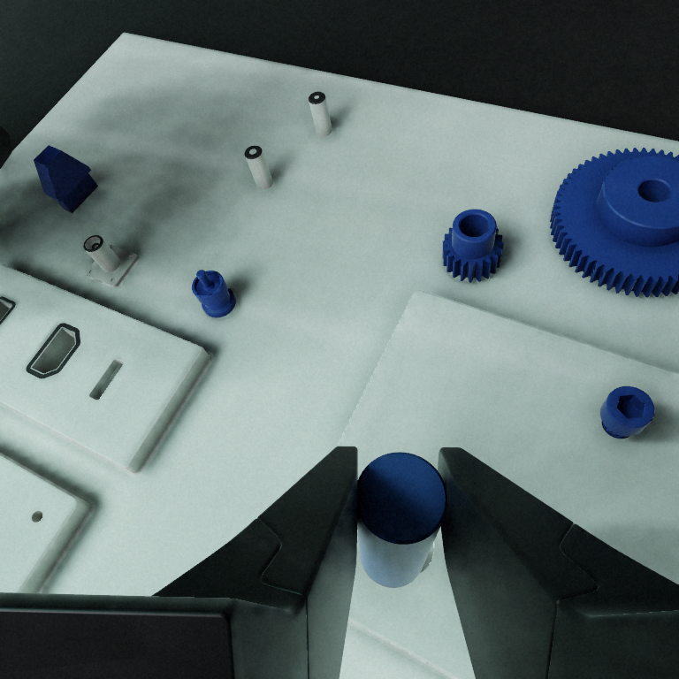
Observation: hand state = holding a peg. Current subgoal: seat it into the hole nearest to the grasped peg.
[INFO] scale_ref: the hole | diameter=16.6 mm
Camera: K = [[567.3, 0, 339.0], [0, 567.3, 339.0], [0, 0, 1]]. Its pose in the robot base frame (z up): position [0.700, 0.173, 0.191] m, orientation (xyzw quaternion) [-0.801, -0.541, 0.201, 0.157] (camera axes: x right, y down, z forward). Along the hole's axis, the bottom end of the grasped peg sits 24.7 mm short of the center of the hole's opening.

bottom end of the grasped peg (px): [391, 553]
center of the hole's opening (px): [404, 545]
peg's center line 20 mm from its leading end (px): [395, 534]
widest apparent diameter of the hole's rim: 63 px
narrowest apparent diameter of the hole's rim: 58 px
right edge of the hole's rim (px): [434, 544]
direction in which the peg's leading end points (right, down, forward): [0.05, 0.52, 0.85]
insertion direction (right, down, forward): [0.15, 0.47, 0.87]
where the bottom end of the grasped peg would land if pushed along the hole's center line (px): [398, 565]
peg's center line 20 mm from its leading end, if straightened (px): [385, 539]
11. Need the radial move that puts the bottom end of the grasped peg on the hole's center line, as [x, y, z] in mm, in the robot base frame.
[-4.5, 3.7, 0.0]
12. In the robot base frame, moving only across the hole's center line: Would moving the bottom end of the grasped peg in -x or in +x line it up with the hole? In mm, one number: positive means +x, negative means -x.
-4.5
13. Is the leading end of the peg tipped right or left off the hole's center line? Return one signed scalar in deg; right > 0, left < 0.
-6
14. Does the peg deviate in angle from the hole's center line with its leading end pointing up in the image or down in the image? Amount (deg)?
3° down
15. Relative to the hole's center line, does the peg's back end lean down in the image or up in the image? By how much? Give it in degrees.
3° up
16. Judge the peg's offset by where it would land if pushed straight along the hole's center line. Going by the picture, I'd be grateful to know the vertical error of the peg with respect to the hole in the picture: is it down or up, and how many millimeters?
Down, 5.5 mm
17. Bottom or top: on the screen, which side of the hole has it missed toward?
bottom
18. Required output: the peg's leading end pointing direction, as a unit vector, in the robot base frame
[0.01, -0.12, -0.99]
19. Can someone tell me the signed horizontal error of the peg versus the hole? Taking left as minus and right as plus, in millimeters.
-1.9 mm
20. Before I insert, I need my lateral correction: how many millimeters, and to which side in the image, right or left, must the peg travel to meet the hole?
1.9 mm, right
